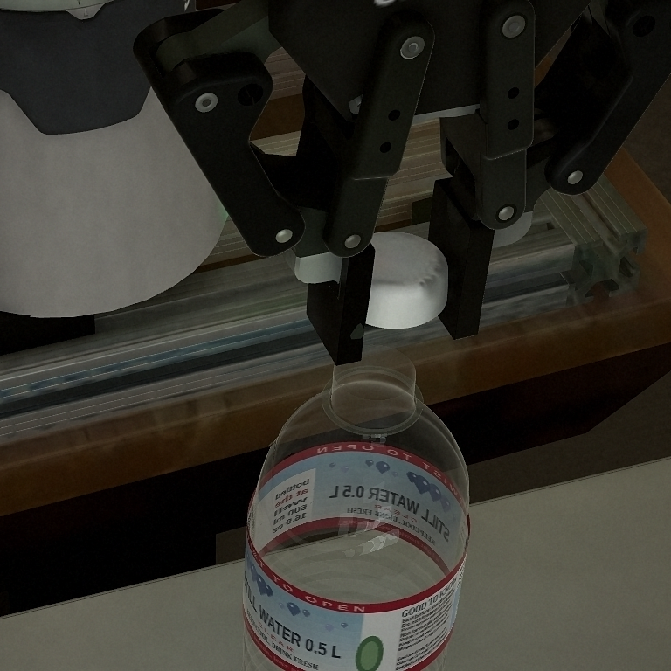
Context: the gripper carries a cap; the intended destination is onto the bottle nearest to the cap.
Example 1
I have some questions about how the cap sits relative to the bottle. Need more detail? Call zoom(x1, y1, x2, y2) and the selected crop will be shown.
zoom(230, 210, 520, 500)
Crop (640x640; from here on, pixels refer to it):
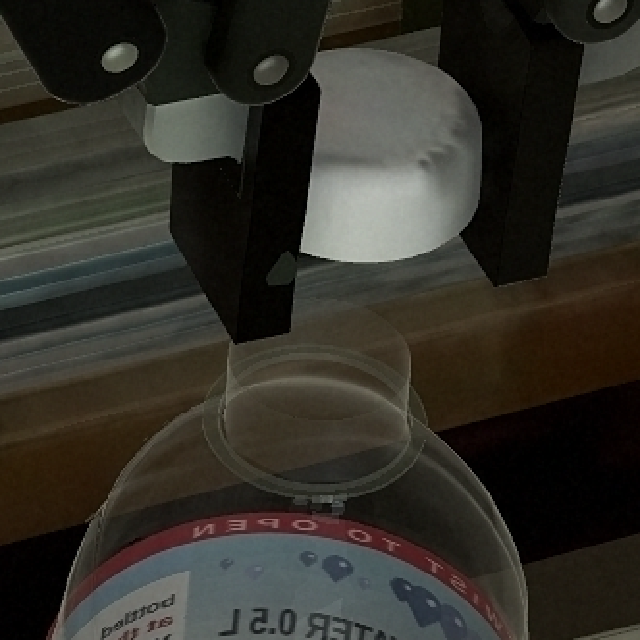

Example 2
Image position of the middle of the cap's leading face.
[357, 191]

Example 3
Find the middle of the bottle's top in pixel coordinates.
[319, 358]

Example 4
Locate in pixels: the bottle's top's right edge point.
[411, 365]

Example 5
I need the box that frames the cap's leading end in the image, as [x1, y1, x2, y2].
[236, 120, 478, 265]

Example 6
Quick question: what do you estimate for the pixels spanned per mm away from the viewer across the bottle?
5.5

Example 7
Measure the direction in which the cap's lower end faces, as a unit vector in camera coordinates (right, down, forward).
[-0.03, 0.79, 0.61]

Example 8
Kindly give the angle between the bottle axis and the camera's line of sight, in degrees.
48°

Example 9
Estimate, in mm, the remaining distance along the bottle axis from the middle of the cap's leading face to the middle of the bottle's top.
31.0 mm

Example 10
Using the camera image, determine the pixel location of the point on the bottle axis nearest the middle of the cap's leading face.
[334, 163]

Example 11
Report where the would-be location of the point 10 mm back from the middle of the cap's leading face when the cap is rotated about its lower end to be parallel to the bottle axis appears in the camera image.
[363, 125]

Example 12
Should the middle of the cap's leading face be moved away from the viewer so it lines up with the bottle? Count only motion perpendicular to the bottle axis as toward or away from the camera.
yes

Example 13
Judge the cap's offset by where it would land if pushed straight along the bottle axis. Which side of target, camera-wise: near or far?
Near.

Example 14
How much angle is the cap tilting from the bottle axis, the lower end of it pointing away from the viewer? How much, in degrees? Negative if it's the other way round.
-3

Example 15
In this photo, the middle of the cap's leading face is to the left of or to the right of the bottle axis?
right
